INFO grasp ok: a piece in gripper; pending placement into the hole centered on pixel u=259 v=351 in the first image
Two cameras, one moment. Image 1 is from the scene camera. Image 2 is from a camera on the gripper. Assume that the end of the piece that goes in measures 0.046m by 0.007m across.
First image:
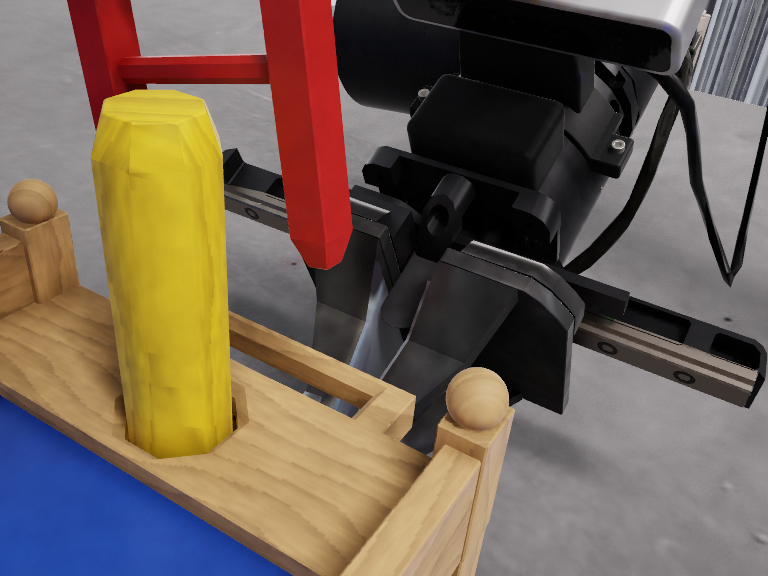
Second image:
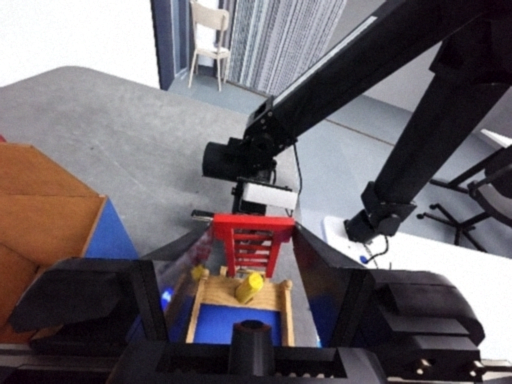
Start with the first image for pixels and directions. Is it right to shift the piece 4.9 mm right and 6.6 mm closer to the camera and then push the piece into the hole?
No. That move goes the wrong way. Tilt the piece's rear end 7° right and 11° closer to the camera, pivoting on its leading end. Shift the piece 4.9 mm right and 6.6 mm farther from the camera. Then push it straight in.
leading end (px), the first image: [229, 250]
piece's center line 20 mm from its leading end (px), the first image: [209, 129]
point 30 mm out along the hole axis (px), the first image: [258, 211]
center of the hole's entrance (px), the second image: [245, 275]
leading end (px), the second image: [250, 275]
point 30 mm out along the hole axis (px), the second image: [251, 266]
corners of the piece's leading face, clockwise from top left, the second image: [230, 272], [270, 274], [270, 278], [230, 276]
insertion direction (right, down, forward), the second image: [-0.27, 0.64, 0.72]
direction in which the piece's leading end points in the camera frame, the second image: [-0.05, 0.72, 0.70]
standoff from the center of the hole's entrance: 26.3 mm
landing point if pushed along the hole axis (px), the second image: [245, 282]
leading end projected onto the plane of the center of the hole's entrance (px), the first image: [233, 373]

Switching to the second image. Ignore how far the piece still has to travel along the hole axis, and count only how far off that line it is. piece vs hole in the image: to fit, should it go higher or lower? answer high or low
high

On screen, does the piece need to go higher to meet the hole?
Yes
